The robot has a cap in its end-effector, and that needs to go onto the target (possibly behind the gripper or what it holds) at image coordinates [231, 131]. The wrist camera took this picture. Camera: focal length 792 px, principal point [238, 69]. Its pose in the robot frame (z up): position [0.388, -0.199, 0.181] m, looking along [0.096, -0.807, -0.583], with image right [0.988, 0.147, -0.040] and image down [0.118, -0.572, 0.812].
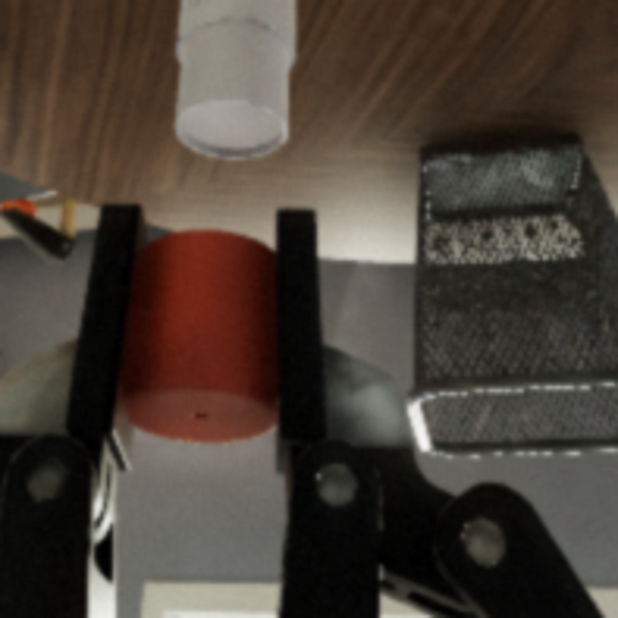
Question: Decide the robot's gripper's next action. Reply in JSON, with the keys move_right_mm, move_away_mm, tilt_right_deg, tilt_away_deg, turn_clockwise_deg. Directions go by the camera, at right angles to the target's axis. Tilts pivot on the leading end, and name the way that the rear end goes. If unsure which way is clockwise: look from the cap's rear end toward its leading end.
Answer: {"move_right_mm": 2.4, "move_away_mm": 1.9, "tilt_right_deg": 0, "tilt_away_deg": 7, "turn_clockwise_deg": 0}

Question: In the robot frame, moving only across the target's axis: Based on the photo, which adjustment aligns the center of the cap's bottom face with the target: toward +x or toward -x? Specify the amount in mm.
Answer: +x, 2.6 mm

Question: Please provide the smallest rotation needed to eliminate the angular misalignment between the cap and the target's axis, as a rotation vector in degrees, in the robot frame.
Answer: [7, 1, 0]

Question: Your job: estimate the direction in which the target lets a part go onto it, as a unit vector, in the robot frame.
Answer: [0.00, 0.00, -1.00]

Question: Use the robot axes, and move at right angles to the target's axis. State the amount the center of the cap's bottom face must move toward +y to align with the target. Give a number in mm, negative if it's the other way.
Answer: -1.6
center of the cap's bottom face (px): [210, 268]
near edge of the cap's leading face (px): [212, 228]
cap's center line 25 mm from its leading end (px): [200, 410]
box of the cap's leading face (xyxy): [136, 228, 285, 302]
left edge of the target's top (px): [174, 128]
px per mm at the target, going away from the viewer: 2.5
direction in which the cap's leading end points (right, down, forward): [0.04, -0.73, 0.68]
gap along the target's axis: 29.9 mm
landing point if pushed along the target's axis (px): [219, 125]
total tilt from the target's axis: 7°
